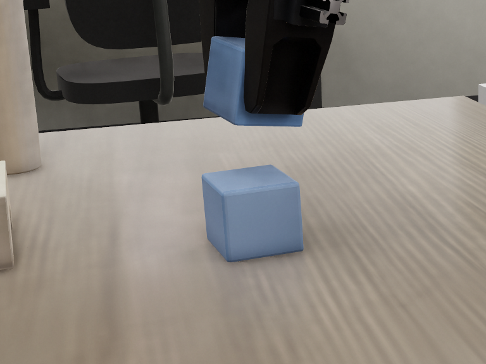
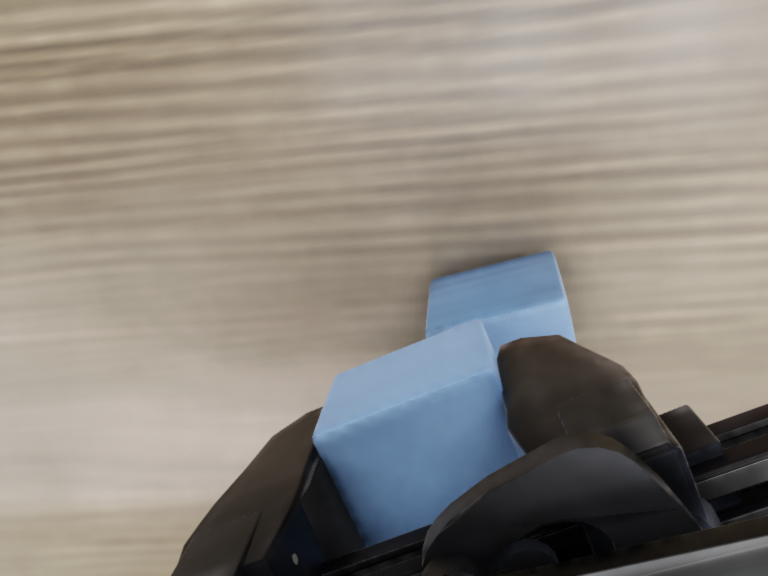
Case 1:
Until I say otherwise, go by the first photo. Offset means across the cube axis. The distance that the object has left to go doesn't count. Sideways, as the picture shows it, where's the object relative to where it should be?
Too far right
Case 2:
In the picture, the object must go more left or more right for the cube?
More left
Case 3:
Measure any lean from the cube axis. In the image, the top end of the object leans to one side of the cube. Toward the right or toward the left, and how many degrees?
Toward the right, 11°
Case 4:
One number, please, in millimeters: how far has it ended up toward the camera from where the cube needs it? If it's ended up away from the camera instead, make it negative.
-15.2 mm
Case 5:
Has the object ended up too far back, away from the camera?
Yes
